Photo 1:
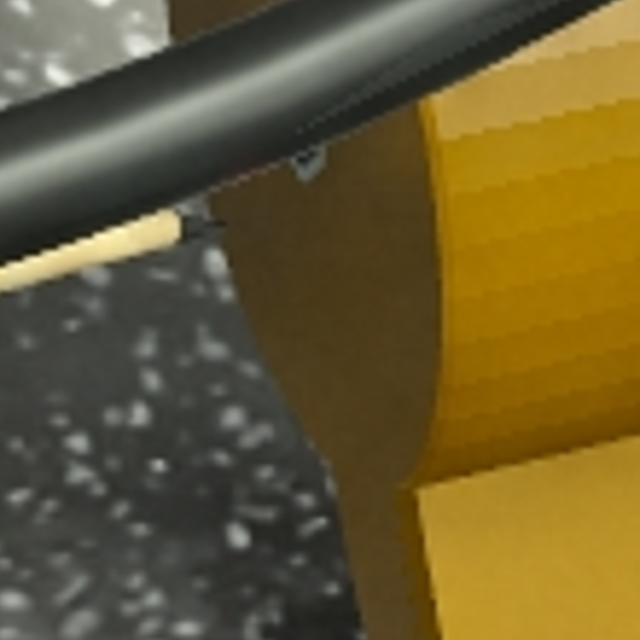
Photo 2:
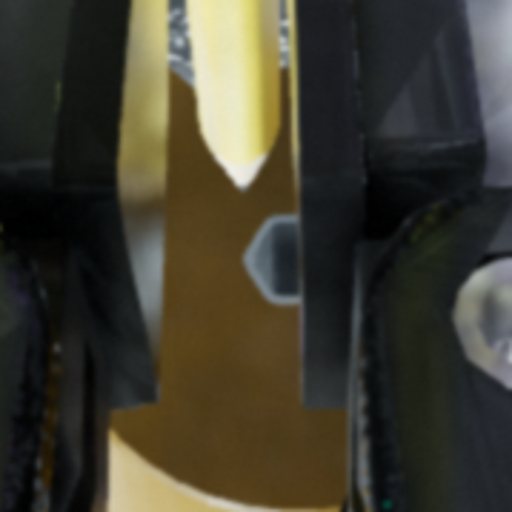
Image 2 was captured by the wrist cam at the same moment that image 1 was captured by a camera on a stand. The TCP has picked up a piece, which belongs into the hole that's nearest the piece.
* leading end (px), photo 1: [225, 225]
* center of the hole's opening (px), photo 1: [292, 95]
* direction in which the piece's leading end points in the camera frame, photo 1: [0.87, -0.07, 0.49]
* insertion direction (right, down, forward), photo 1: [0.92, -0.23, 0.33]
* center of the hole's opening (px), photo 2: [297, 258]
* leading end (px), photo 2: [243, 189]
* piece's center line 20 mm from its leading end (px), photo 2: [239, 108]
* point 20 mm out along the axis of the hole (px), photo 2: [294, 138]
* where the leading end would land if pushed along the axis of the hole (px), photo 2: [245, 222]
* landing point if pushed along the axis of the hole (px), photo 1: [317, 205]
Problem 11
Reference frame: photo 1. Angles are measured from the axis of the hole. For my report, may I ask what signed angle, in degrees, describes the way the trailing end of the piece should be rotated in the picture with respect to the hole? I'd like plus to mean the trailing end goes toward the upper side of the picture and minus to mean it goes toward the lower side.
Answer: -9.2°
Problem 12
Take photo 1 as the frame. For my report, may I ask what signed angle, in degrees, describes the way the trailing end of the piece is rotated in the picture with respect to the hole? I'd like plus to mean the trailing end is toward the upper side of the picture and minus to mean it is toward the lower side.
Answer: +9.2°
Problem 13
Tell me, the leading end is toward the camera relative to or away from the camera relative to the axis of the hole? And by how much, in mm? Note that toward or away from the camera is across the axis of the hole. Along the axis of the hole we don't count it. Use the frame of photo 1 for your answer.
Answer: 0.1 mm toward
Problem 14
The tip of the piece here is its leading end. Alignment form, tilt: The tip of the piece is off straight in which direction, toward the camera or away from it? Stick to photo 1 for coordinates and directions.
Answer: The tip is off straight by 10.0° away from the camera.
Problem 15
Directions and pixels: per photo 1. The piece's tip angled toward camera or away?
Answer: away
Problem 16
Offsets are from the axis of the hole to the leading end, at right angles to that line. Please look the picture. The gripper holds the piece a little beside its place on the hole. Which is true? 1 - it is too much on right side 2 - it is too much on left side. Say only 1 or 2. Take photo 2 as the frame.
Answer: 2
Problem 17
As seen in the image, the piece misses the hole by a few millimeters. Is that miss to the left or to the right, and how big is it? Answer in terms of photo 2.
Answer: To the left, 5.2 mm
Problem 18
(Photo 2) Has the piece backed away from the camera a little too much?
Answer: Yes
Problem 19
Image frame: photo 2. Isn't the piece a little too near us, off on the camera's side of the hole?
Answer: No
